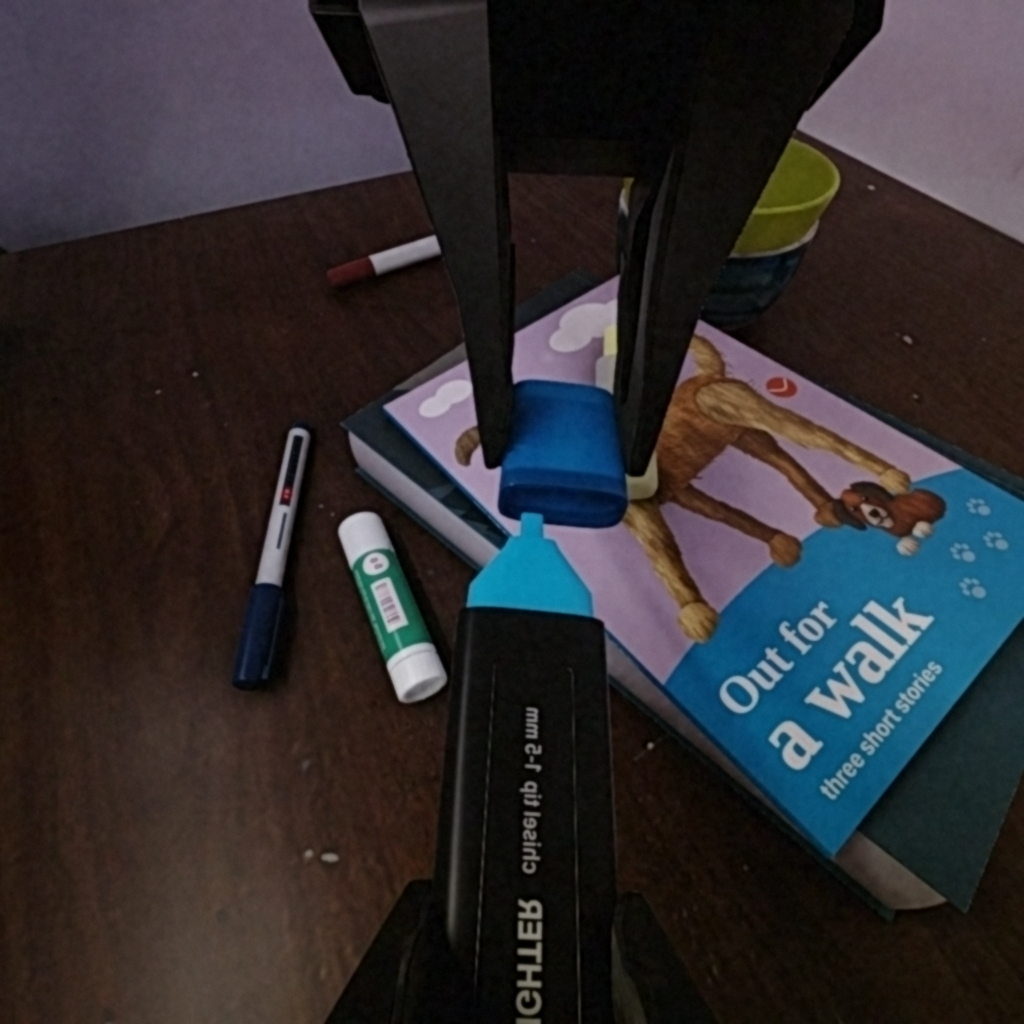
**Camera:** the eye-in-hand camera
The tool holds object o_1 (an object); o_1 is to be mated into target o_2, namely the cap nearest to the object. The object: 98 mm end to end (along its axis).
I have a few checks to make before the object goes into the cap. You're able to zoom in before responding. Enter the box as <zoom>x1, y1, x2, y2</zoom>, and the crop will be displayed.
<zoom>400, 390, 690, 680</zoom>
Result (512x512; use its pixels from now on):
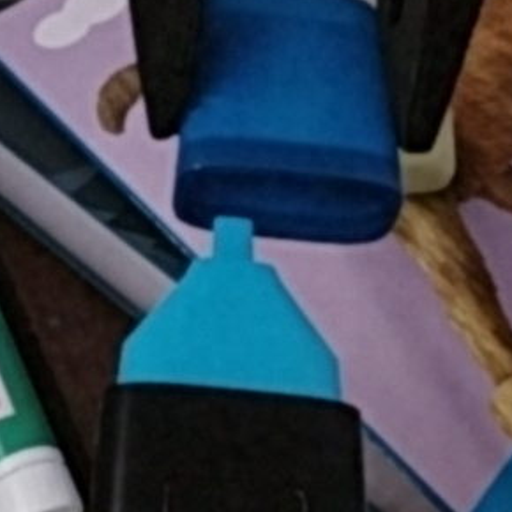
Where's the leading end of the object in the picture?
(233, 217)
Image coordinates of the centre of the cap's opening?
(286, 207)
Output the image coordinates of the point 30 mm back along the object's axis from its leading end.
(227, 458)
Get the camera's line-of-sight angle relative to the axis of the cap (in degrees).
54°
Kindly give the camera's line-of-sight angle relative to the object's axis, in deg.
55°
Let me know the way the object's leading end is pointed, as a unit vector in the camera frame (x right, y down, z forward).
[0.04, -0.82, 0.58]
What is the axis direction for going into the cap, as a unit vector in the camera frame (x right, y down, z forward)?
[0.04, -0.81, 0.58]
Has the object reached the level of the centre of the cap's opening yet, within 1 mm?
yes
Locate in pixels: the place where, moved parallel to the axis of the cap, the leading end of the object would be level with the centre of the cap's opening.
(233, 215)
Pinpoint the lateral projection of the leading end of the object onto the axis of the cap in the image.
(286, 209)
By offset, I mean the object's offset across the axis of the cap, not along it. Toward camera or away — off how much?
1.7 mm away from the camera.
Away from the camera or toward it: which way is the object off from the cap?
away
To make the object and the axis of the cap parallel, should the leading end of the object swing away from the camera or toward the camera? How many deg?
away, 1°
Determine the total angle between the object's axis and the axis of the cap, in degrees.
1°
